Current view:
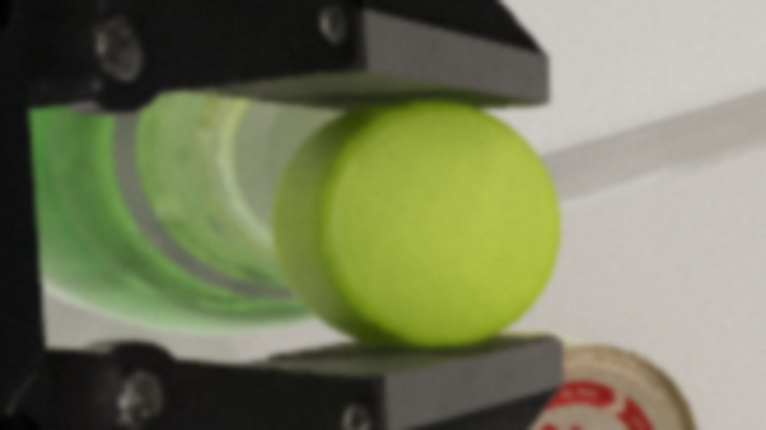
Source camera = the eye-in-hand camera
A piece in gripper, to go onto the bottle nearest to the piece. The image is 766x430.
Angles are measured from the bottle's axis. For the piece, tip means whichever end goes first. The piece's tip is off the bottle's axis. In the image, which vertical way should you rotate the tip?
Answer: Up
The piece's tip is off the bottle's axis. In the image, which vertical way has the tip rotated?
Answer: Down
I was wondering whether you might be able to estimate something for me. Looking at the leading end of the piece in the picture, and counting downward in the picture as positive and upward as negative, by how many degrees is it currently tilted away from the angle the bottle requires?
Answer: +6°
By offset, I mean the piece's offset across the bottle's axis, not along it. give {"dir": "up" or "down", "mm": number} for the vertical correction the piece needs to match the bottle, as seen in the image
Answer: {"dir": "up", "mm": 7.3}
